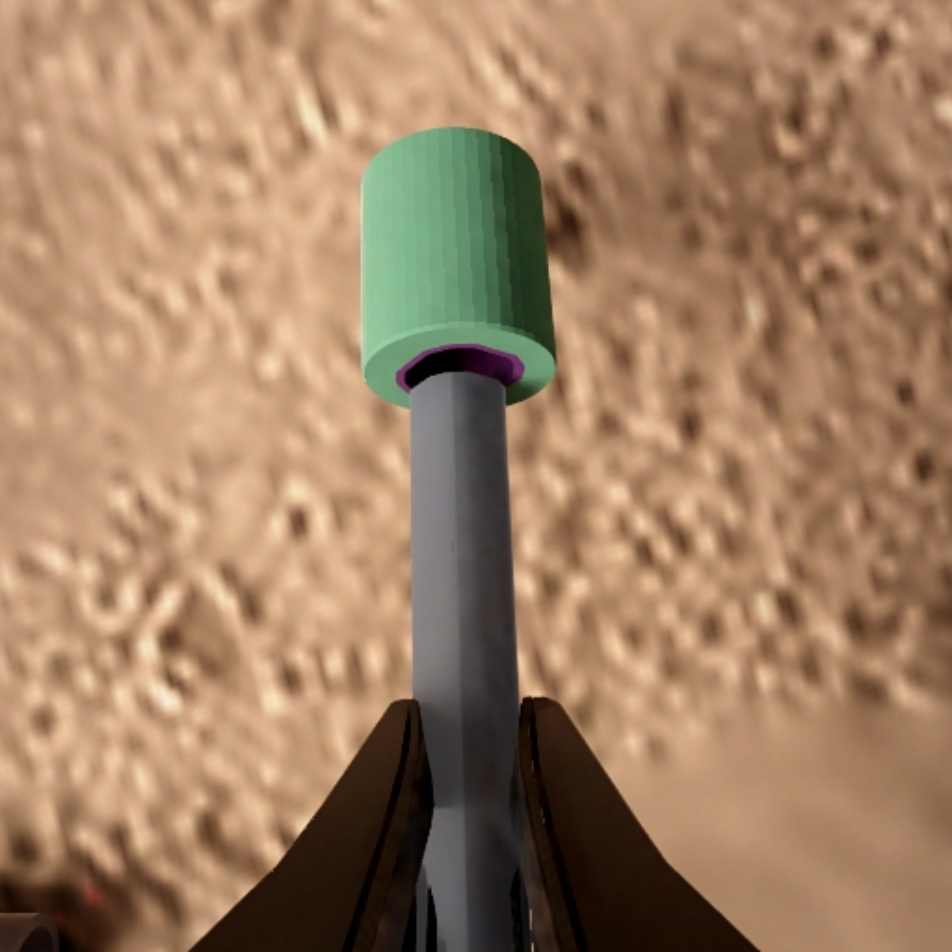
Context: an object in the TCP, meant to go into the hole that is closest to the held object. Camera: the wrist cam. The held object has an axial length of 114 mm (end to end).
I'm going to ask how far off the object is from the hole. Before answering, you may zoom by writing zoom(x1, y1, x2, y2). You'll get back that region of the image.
zoom(250, 230, 690, 670)
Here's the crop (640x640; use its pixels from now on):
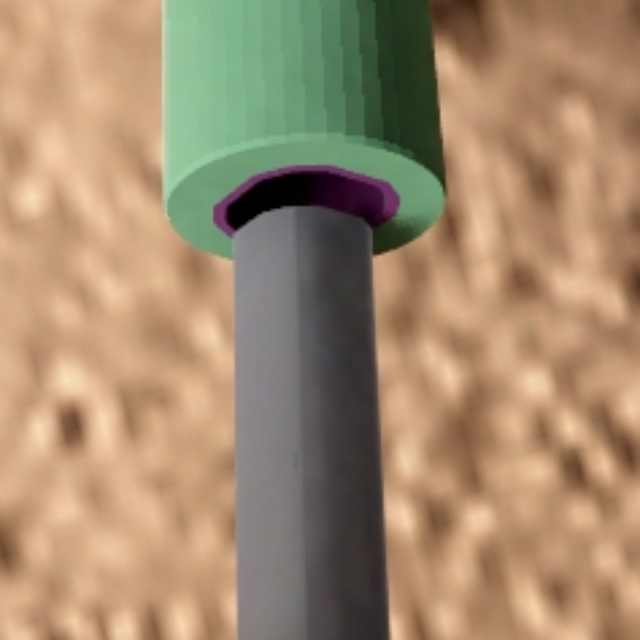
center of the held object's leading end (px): [301, 236]
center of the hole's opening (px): [306, 211]
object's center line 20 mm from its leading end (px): [307, 454]
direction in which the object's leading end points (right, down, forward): [-0.03, -0.95, 0.32]

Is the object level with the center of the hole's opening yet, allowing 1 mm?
yes
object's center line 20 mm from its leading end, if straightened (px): [311, 453]
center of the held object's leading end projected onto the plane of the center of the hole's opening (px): [301, 231]

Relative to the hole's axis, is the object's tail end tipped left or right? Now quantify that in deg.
0.8 degrees left

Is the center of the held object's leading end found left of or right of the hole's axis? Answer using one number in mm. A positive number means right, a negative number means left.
-0.5

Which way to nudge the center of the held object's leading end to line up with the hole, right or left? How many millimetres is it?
0.5 mm right

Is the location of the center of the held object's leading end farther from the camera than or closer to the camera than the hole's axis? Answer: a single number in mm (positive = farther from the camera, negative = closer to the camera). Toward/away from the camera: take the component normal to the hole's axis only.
4.0

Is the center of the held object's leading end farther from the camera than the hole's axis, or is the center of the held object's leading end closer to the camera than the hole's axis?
farther
